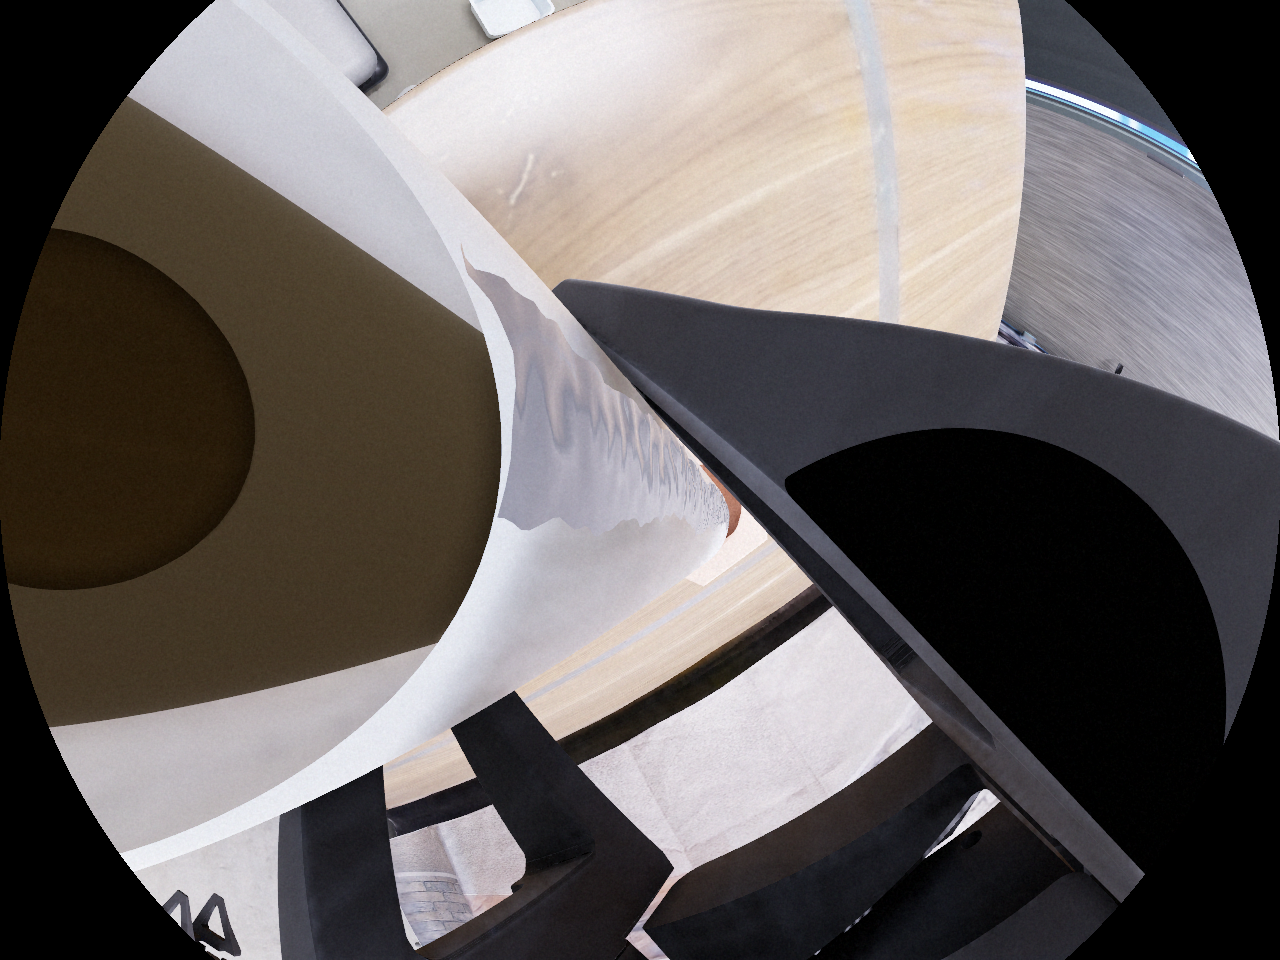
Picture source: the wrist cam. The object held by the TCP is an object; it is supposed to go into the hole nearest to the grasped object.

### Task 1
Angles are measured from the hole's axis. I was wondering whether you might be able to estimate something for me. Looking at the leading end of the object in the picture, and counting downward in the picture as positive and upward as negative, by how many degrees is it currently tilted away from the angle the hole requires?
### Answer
+6°
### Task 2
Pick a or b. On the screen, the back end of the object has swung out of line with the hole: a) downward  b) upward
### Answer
b
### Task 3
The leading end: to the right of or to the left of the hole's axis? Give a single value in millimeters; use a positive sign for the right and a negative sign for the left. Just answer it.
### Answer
-2.8
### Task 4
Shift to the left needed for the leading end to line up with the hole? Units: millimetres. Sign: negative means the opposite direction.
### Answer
-2.8
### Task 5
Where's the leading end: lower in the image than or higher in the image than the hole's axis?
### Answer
lower
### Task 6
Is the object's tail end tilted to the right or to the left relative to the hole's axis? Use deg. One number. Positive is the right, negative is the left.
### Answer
2
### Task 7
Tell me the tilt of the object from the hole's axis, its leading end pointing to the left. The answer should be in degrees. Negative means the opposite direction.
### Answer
2
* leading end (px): (676, 520)
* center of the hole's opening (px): (693, 508)
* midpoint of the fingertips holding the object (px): (458, 429)
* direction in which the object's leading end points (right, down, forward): [0.25, 0.11, 0.96]
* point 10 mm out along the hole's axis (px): (689, 509)
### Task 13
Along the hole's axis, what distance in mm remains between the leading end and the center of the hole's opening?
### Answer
Unclear from nearly end-on: about 13 to 36 mm. A look from the side would help.
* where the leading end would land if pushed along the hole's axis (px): (687, 515)
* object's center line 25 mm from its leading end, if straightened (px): (663, 525)
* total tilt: 6 degrees
